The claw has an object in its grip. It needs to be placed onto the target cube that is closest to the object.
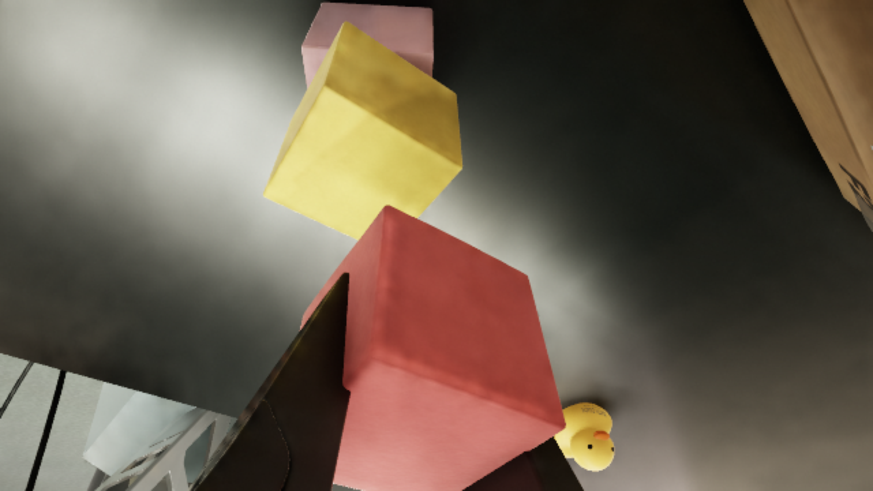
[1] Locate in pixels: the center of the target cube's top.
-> (360, 183)
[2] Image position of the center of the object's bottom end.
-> (413, 292)
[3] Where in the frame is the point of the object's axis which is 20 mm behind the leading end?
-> (412, 371)
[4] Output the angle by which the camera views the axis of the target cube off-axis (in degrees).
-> 38
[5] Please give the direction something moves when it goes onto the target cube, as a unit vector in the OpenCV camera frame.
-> [-0.02, -0.71, 0.71]
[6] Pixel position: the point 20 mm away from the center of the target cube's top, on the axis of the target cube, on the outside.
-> (350, 243)
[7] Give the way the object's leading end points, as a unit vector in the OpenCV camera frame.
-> [-0.03, -0.65, 0.76]
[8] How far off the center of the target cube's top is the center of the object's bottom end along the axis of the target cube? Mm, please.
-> 22.9 mm
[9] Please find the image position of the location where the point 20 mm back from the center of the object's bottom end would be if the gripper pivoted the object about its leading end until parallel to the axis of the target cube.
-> (411, 376)
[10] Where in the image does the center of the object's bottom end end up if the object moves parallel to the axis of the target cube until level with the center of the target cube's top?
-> (415, 222)
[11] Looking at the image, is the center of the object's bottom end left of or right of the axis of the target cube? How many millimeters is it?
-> 14.0 mm right
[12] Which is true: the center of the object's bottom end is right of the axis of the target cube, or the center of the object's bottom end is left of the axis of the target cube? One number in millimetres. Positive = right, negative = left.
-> 14.0
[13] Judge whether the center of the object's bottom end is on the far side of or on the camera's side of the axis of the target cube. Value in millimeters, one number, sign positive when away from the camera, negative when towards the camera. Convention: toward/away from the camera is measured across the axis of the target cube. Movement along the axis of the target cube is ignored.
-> 10.7
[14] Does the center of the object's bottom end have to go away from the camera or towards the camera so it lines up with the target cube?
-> towards
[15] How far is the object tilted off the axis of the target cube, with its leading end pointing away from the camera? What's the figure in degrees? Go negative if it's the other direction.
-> 5
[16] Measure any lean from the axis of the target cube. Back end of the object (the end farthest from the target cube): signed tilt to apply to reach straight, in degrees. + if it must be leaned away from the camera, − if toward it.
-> 5°
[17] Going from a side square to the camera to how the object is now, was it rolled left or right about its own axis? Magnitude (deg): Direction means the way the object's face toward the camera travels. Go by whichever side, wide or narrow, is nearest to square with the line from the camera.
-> 32° right
